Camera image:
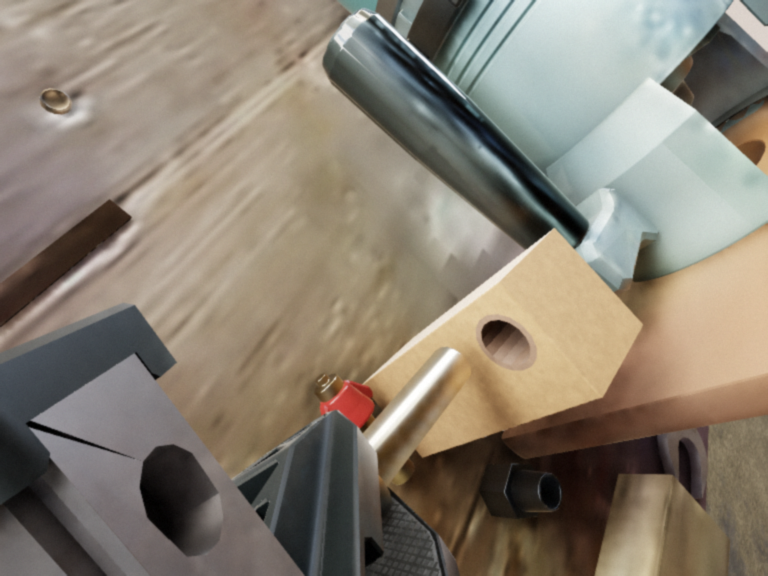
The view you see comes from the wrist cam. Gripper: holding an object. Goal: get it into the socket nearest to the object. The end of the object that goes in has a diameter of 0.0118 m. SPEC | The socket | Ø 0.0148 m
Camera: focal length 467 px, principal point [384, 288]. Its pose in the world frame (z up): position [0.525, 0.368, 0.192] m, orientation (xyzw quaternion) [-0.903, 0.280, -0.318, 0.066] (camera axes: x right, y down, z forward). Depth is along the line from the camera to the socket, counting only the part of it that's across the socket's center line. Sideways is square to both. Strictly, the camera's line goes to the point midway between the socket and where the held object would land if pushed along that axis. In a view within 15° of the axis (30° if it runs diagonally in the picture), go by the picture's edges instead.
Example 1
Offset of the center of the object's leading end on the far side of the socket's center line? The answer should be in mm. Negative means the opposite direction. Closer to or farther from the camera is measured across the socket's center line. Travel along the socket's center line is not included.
+9.6
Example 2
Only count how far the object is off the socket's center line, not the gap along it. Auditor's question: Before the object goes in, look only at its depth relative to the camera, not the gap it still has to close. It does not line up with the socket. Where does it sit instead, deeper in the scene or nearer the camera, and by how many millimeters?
Deeper in the scene, 9.6 mm
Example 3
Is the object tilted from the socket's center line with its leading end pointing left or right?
Left
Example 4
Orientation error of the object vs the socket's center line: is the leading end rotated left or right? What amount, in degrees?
Left, 3°
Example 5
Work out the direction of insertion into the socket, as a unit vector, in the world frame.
[1.00, 0.02, 0.00]
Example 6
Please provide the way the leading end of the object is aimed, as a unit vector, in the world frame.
[1.00, 0.06, -0.03]
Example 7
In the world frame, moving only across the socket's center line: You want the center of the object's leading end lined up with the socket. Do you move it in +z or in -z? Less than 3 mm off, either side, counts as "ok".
+z
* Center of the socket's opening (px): [505, 343]
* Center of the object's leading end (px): [453, 363]
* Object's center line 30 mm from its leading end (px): [392, 437]
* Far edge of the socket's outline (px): [492, 356]
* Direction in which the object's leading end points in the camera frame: [0.59, -0.50, 0.63]
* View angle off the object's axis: 51°
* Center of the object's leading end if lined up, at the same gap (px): [487, 363]
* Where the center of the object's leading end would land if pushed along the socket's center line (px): [471, 343]
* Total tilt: 3°
